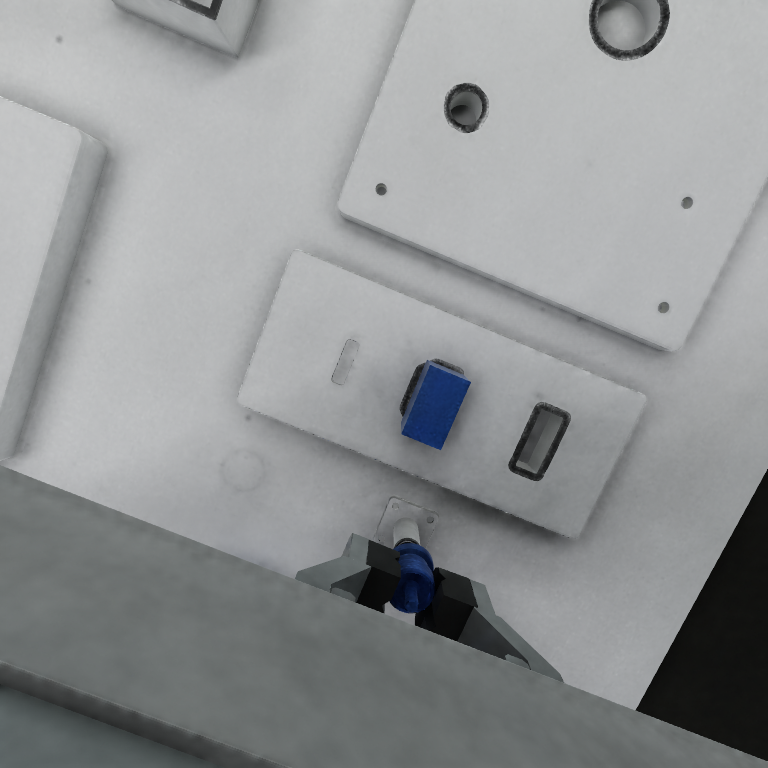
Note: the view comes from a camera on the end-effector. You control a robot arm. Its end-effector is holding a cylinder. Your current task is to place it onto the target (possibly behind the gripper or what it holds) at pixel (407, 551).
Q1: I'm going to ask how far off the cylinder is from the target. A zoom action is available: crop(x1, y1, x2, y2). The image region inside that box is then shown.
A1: crop(350, 510, 480, 640)
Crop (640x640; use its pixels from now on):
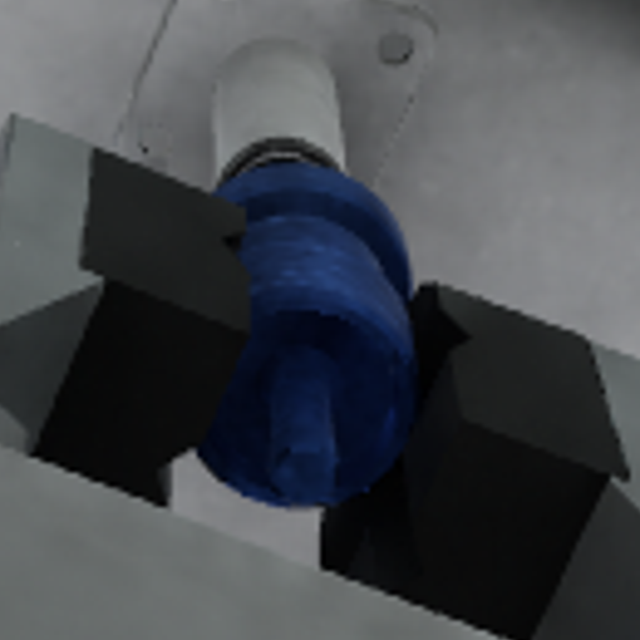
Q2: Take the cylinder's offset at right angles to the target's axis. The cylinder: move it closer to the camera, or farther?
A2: Closer
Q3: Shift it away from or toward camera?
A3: Toward
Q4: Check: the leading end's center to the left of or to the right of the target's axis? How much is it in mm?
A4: Right, 0.3 mm
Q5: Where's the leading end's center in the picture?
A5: (291, 267)
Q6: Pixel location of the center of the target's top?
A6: (282, 205)
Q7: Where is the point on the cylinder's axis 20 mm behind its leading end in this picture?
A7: (305, 457)
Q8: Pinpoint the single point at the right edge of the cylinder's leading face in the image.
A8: (409, 260)
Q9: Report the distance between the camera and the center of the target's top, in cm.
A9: 16.0 cm
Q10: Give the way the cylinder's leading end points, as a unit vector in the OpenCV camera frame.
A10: [0.01, -0.15, 0.99]
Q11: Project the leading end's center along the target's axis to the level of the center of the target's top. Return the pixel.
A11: (290, 255)
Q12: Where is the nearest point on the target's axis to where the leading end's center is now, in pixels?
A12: (283, 216)
